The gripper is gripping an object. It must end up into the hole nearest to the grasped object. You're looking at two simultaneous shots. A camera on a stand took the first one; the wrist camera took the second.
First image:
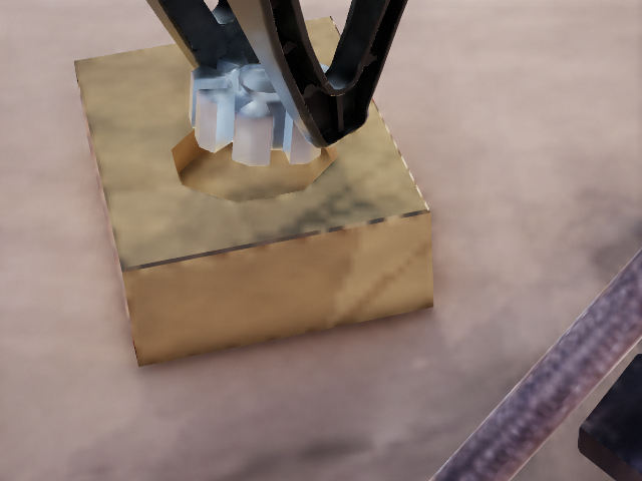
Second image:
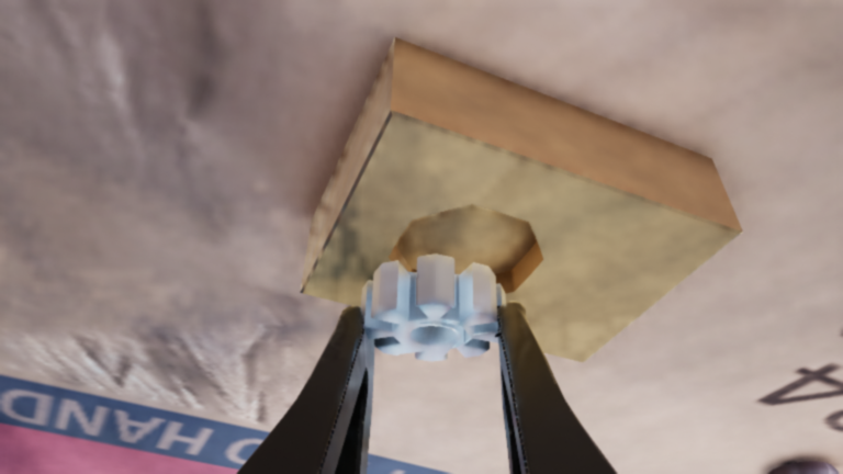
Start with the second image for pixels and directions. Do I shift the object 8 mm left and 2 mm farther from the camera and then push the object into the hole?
Not yet. That move goes the wrong way. Swing the object's back end 9.6° closer to the camera, pivoting on its leading end. Move the object 8 mm right and 2 mm farther from the camera. Then slide it straight in.
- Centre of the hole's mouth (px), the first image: (254, 152)
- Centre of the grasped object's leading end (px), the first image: (264, 131)
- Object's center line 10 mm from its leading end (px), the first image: (267, 89)
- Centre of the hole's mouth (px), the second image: (466, 258)
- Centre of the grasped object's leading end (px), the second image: (433, 287)
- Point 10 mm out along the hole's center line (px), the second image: (467, 291)
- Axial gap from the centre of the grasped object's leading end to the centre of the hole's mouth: 10 mm
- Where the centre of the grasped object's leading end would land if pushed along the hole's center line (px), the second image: (433, 253)
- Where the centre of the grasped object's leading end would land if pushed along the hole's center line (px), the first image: (268, 171)
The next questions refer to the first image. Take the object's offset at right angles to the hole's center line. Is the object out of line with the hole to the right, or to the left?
right
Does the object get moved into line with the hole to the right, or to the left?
left
